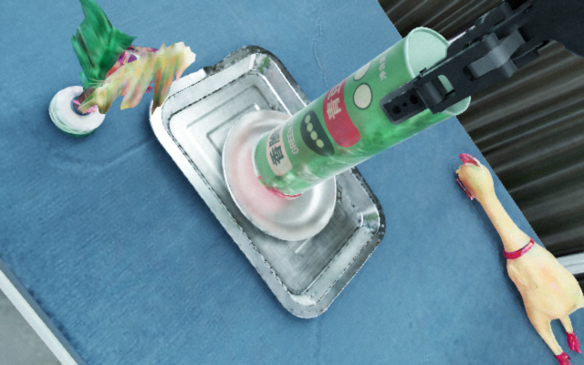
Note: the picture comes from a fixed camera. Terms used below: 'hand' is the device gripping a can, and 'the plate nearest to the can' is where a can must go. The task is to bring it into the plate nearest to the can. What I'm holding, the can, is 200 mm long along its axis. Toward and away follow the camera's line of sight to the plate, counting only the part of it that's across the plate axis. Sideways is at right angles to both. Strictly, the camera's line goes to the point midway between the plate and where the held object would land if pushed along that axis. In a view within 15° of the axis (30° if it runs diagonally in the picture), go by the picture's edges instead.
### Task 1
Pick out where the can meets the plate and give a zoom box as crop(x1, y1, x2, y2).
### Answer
crop(140, 10, 380, 250)
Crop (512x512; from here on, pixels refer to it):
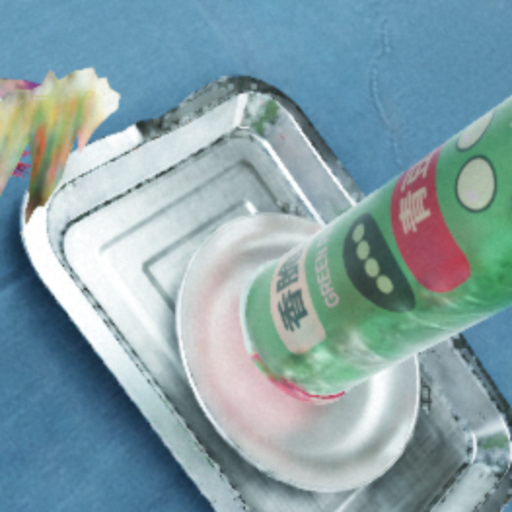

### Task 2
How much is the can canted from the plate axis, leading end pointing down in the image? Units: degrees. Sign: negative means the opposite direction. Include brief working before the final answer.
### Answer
Leading end at x=301, y=331
50 mm back along its center line: x=367, y=291
If it were straight, that would be at x=367, y=291
The difference has a component of 0.7 px down in the image
At about 2.3 px/mm, that's 0.7 / 2.3 = 0.3 mm
Its rear end leans asin(0.3 / 50) = 0° that way
Final answer: 0

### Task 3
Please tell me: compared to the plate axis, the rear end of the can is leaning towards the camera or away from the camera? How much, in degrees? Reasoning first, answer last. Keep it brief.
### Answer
If it were straight, the can would be seen about 42° from end-on
It's seen about 42° from end-on
Its rear end leans 42 - 42 = 0°
Final answer: 0 degrees

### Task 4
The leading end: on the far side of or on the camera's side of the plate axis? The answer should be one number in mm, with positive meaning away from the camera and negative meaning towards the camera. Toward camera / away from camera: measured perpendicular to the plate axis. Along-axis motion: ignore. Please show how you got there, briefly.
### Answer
Leading end at x=301, y=331, plate at x=307, y=346
Gap along the axis ≈ 3.4 mm
Pushed straight in, it lands at x=297, y=334
Its miss has a component of 2.0 px towards the camera
Scale that way ≈ 1.59 px/mm
Offset = 2.0 / 1.59 = 1.3 mm
Final answer: -1.3
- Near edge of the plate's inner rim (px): x=208, y=407
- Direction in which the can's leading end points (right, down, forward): [-0.59, 0.32, 0.74]
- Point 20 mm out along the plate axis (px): x=332, y=332
